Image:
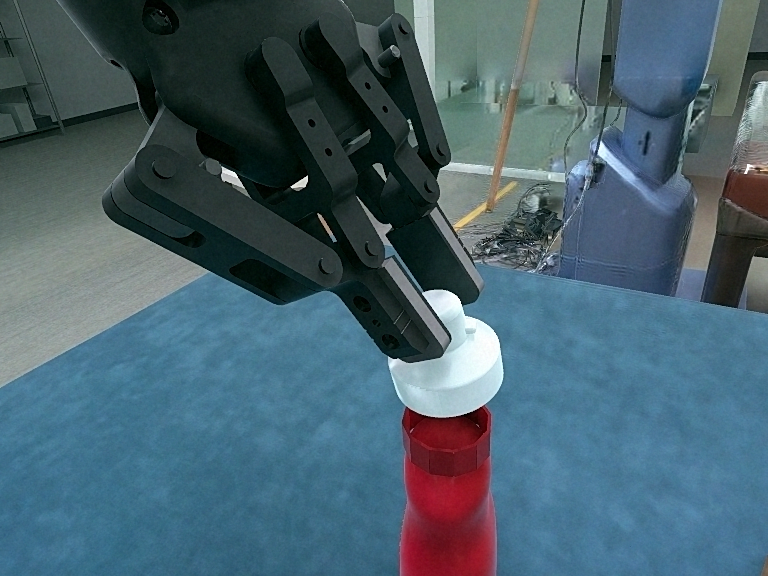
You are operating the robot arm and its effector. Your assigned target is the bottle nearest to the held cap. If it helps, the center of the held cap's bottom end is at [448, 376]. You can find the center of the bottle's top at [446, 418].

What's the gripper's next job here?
Tilt the held cap's rear end 7.9° to the right and 4.5° away from the viewer, pivoting on its bottom. Shift the held cap 1.3 mm to the left and 1.4 mm toward the viewer. Then guide it straight on.
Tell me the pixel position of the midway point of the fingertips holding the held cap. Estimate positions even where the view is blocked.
[435, 310]
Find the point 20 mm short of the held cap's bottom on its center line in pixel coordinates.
[439, 337]
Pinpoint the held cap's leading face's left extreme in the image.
[395, 382]
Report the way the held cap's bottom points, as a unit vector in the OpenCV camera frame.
[0.23, 0.82, 0.53]
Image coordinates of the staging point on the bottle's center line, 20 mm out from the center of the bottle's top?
[445, 378]
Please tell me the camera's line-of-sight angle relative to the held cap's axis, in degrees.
47.1
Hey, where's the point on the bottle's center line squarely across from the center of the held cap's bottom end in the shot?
[445, 379]
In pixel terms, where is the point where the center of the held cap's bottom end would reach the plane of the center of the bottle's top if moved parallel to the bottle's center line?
[449, 415]
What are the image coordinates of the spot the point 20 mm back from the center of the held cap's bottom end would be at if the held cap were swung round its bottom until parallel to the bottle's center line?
[447, 334]
